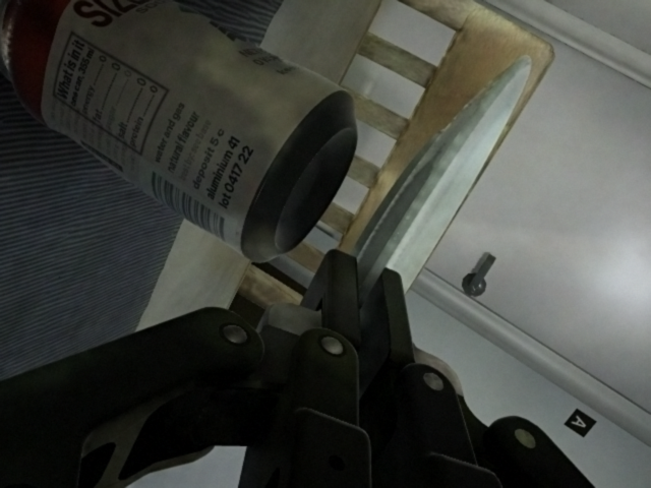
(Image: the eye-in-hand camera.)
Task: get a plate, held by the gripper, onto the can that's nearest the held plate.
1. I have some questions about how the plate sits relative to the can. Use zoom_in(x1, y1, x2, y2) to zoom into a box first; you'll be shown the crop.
zoom_in(140, 50, 500, 410)
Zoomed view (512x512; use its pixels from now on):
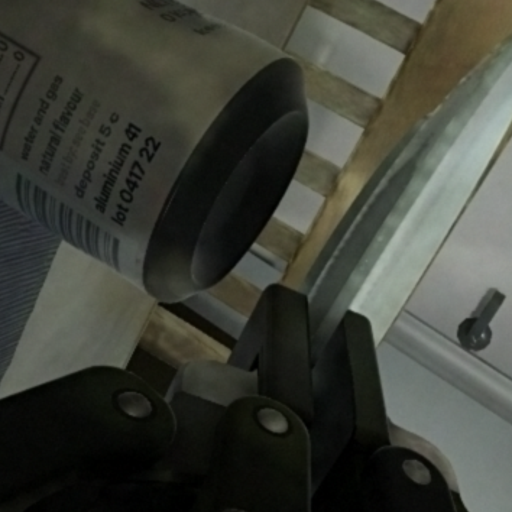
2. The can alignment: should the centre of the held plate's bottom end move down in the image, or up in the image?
down
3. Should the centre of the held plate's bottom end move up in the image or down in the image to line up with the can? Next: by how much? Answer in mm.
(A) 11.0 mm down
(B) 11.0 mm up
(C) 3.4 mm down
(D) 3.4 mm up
C
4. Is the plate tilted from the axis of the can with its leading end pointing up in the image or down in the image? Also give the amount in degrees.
1 degree down
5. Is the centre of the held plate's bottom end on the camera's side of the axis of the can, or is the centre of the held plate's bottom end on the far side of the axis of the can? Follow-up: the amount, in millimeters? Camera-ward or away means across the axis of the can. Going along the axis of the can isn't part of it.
8.3 mm to the far side
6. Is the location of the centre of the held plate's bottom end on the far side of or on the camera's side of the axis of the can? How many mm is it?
8.3 mm to the far side
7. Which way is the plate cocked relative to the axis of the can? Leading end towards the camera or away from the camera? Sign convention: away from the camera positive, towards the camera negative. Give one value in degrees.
0
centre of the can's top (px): [247, 205]
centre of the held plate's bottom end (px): [349, 254]
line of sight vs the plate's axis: 82 degrees
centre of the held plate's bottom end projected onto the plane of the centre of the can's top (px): [262, 198]
